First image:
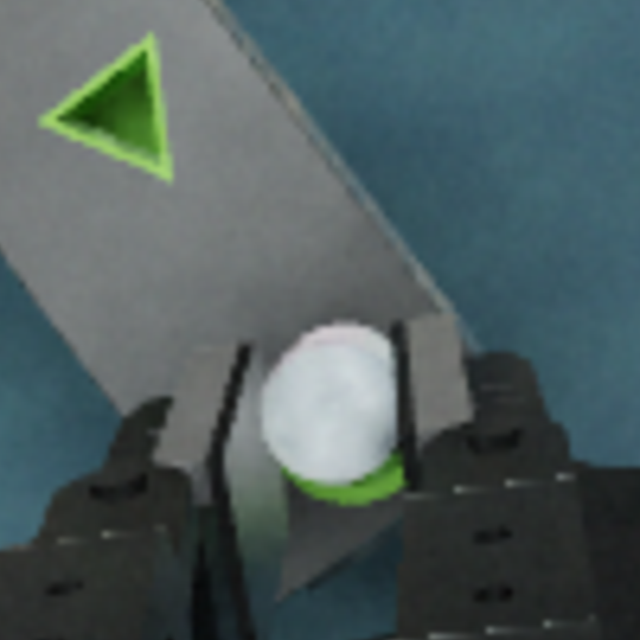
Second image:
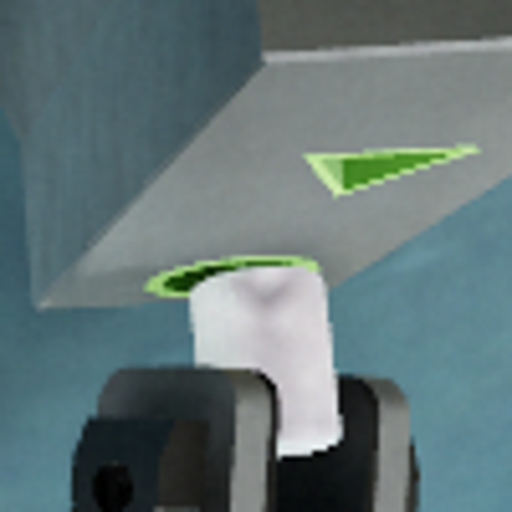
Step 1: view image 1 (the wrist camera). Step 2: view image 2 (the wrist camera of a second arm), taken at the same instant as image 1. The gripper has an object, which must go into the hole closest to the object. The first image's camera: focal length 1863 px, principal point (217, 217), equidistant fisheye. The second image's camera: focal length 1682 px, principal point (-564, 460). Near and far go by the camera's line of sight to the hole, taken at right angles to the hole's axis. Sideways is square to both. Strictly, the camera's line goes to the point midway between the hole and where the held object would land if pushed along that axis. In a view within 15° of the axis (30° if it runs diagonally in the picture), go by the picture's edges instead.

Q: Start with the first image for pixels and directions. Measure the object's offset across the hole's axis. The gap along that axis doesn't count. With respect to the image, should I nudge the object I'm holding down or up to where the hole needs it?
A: down
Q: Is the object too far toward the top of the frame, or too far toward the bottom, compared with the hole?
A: Too far toward the top
